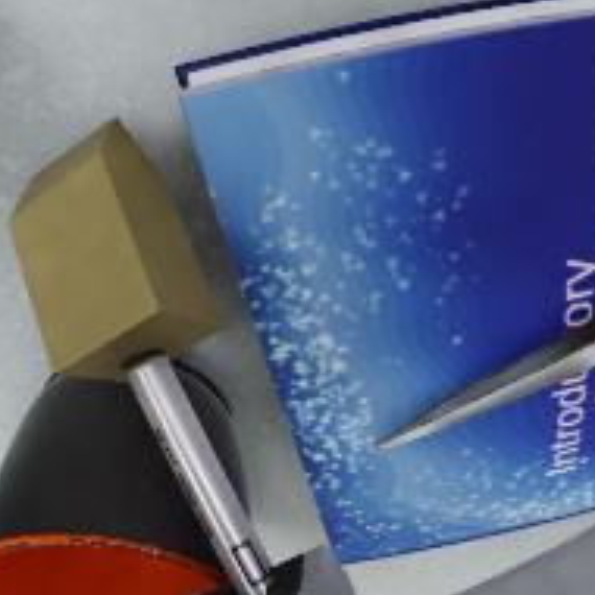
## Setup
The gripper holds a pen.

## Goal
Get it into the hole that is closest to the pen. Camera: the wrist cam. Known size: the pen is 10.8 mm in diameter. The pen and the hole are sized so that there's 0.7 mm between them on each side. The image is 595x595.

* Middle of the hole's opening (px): (142, 359)
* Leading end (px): (145, 363)
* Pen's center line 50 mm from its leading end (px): (238, 547)
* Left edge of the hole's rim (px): (119, 368)
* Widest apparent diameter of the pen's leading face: 44 px
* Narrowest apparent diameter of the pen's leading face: 6 px
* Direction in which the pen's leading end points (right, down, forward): [-0.45, -0.87, 0.18]
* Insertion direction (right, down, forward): [-0.40, -0.85, 0.35]
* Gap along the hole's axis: 2.8 mm
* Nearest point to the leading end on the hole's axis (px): (145, 369)
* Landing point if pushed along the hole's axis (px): (141, 353)

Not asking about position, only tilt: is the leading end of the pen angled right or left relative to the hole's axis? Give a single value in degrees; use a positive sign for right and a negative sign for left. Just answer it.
-5

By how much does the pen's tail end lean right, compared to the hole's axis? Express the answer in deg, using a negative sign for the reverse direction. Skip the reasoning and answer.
+5

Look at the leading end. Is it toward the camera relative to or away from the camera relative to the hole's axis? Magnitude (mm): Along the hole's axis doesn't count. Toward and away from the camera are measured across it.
Unclear from this view: somewhere between 11.0 mm toward and 0.0 mm. I'd look again from closer, or from another side.

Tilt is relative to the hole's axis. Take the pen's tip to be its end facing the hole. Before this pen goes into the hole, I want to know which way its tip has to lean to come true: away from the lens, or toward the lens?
Away from the lens
